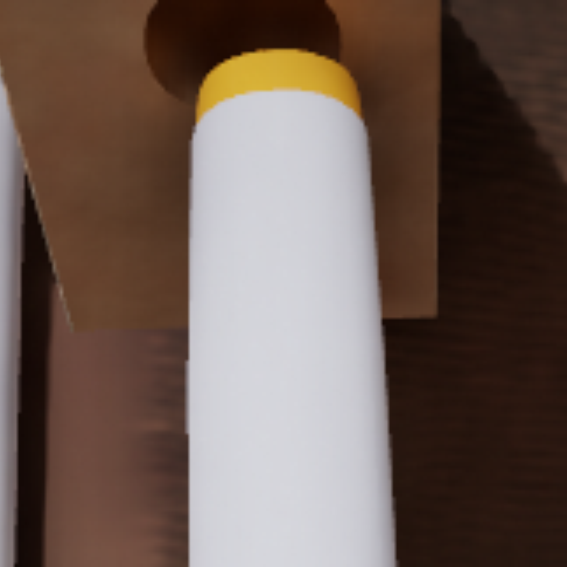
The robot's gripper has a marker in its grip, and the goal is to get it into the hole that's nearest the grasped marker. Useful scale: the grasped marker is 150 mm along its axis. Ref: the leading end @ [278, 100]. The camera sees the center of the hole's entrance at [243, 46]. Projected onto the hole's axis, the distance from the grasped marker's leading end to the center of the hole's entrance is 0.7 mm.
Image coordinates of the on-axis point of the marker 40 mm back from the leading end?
[289, 483]

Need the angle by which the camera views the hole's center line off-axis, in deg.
43 degrees

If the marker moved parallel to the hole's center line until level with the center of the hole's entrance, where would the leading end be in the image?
[278, 94]

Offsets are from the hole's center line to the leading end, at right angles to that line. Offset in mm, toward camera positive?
-5.2 mm

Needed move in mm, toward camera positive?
5.2 mm

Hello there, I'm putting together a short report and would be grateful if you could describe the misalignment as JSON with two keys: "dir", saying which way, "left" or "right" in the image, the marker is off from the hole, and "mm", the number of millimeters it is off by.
{"dir": "right", "mm": 3.1}

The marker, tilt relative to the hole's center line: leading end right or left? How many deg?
left, 1 degree

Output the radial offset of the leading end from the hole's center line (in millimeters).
6.0 mm
